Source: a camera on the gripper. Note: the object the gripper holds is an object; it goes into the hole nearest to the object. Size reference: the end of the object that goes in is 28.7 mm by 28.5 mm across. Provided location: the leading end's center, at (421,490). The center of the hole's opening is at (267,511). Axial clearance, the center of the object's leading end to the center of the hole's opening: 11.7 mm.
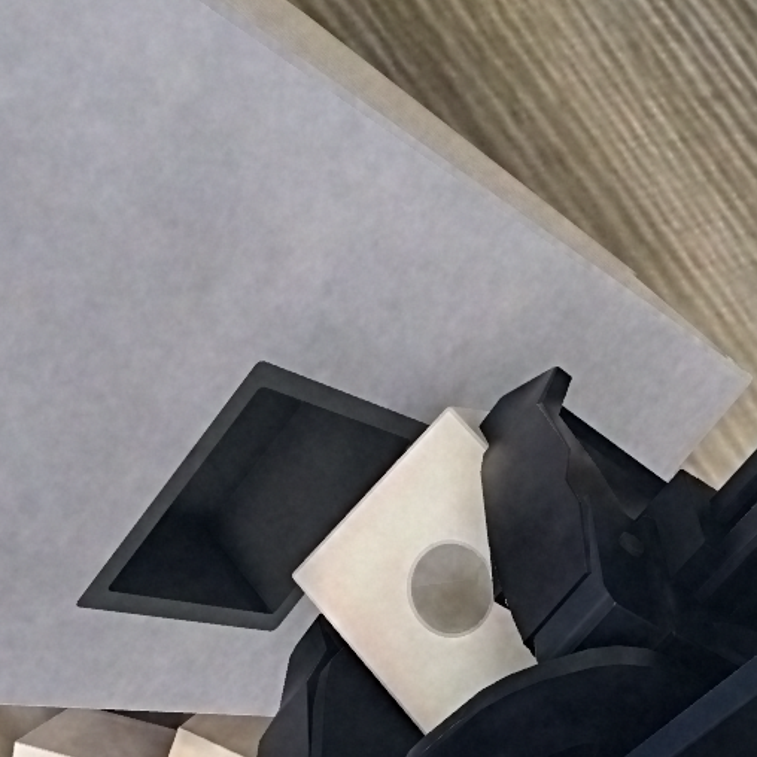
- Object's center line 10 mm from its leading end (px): (473,549)
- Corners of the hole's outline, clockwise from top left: (260,385), (412,440), (273,614), (105,590)
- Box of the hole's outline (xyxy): [105, 385, 412, 614]
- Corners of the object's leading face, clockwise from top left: (445,399), (541,413), (402,564), (288,575)
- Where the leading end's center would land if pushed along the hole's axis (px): (368,432)

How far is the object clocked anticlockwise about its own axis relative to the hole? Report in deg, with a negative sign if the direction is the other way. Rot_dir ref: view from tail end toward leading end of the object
3

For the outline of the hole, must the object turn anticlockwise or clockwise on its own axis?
Clockwise

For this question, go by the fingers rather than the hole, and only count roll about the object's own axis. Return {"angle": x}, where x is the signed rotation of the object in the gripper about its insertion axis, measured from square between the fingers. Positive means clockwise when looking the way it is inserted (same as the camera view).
{"angle": 8}

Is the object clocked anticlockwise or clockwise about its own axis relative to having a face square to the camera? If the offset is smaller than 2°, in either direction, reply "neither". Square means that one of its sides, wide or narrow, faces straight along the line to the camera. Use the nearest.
Anticlockwise

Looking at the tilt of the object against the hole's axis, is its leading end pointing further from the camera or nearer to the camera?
Nearer

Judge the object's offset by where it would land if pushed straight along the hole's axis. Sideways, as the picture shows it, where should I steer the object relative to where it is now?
Further left

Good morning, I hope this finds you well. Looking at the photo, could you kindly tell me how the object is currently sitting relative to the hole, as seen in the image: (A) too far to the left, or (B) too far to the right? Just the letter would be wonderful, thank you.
B
